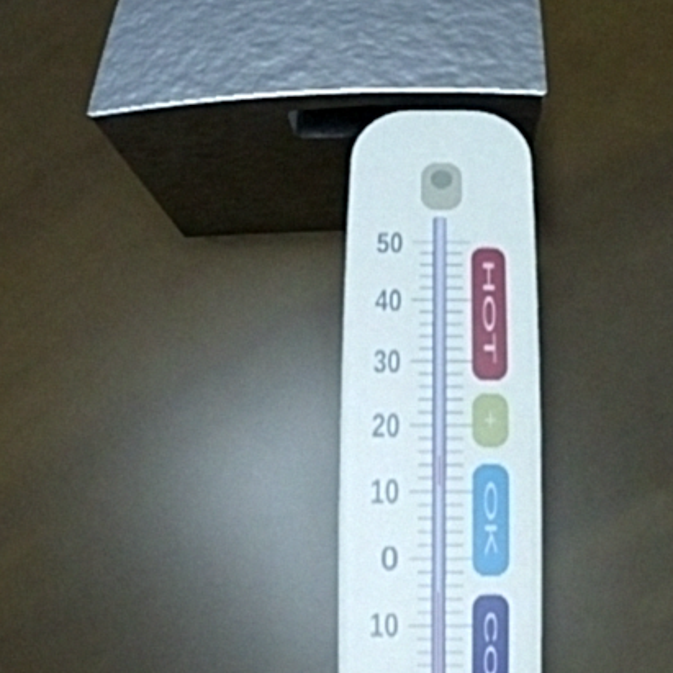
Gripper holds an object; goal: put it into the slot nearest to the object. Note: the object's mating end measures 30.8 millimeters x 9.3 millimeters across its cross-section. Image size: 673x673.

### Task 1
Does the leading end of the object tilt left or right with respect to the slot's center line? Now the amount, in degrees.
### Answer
0°

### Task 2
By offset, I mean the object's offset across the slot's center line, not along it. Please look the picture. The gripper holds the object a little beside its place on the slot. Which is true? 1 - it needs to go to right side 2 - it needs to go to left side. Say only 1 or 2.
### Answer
2

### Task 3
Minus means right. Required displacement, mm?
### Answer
12.0 mm

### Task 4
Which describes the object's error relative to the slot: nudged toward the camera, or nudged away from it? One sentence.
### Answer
It's nudged toward the camera.

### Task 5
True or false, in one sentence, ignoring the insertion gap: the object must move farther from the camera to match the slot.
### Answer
True, it must move farther from the camera.

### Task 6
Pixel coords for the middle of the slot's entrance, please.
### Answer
(375, 121)

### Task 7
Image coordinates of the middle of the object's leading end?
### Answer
(441, 121)

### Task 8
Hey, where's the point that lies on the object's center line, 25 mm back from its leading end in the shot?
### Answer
(440, 244)

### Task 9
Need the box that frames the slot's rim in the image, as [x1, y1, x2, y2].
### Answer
[288, 105, 462, 137]

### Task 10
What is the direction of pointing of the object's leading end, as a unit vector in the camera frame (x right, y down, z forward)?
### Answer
[0.00, -0.99, 0.12]

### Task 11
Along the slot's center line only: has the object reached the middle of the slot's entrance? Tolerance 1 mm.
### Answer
No

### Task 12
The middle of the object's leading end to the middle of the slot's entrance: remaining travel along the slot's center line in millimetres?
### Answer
2.8 mm

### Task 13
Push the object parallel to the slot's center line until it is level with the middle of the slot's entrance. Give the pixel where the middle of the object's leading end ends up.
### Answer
(441, 109)

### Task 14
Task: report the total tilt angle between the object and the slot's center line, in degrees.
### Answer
0
